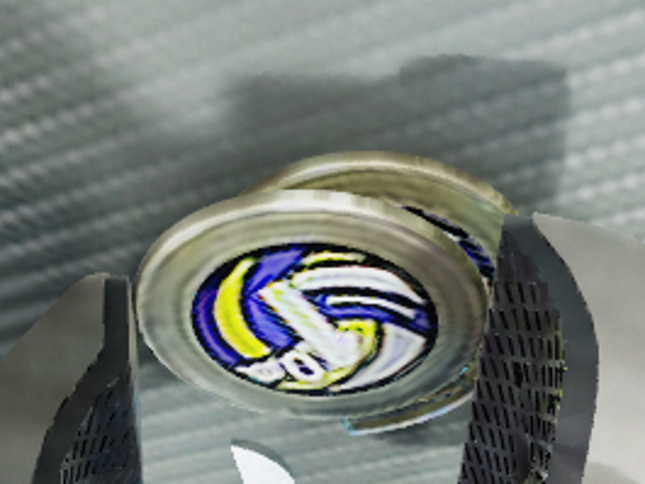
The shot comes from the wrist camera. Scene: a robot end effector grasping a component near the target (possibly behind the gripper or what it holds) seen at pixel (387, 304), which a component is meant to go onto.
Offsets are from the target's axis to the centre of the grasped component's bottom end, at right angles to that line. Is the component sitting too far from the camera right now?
No

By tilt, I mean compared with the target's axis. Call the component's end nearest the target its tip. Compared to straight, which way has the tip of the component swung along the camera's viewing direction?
Toward the camera

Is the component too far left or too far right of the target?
left

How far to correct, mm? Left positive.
-7 mm

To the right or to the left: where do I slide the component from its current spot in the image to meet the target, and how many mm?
To the right, 7 mm
